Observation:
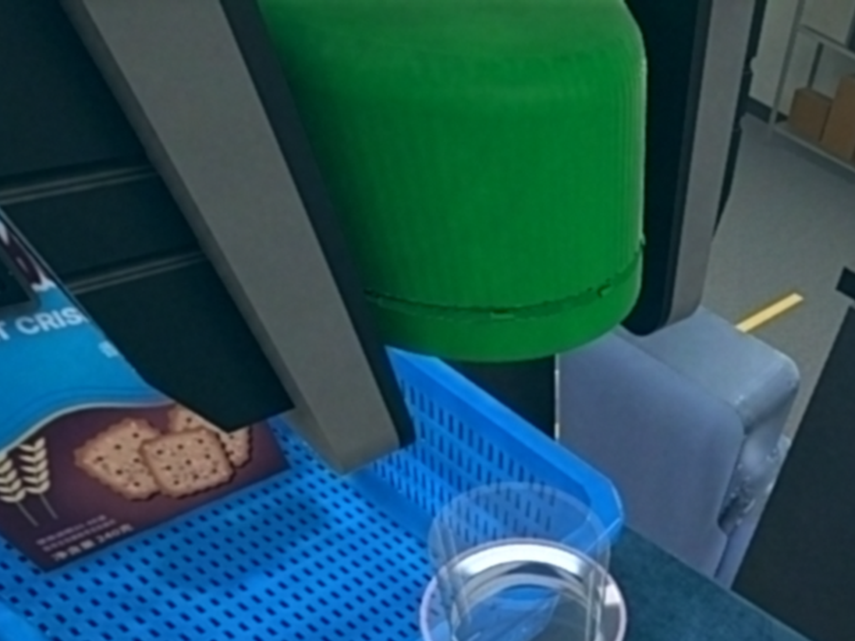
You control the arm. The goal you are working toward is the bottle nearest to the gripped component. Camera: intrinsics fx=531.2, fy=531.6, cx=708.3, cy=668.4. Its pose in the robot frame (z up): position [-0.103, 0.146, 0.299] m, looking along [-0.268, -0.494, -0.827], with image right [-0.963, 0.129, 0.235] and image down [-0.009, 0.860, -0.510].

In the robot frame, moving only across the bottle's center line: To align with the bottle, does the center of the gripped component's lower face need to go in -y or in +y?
+y
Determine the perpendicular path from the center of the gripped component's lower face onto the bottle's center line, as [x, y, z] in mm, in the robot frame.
[-2.6, 3.1, 0.0]
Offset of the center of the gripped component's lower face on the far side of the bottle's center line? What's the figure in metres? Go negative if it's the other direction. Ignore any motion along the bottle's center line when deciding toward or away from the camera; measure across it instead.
0.0034
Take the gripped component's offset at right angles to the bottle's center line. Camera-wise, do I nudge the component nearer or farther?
nearer
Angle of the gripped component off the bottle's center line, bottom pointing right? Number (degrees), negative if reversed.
4.9
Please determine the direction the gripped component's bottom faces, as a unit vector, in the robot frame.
[-0.08, -0.06, -0.99]
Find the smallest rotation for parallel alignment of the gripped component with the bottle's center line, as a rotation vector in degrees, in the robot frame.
[4, -5, 0]
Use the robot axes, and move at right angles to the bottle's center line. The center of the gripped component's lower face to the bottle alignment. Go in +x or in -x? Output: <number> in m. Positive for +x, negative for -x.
-0.0026
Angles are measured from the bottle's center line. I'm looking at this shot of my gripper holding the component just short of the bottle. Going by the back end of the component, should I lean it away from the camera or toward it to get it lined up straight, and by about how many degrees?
Away from the camera, 3.2°
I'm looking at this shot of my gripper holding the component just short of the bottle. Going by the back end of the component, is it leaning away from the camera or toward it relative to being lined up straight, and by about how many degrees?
Toward the camera, 3.2°
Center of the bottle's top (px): (523, 541)
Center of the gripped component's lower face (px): (476, 258)
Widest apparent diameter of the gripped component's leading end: 354 px
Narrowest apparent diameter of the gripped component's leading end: 186 px
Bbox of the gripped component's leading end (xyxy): [286, 175, 640, 362]
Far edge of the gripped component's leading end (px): (469, 176)
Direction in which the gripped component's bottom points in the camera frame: [-0.17, 0.45, 0.88]
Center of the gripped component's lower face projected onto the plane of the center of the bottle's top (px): (505, 524)
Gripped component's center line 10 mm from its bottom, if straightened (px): (459, 110)
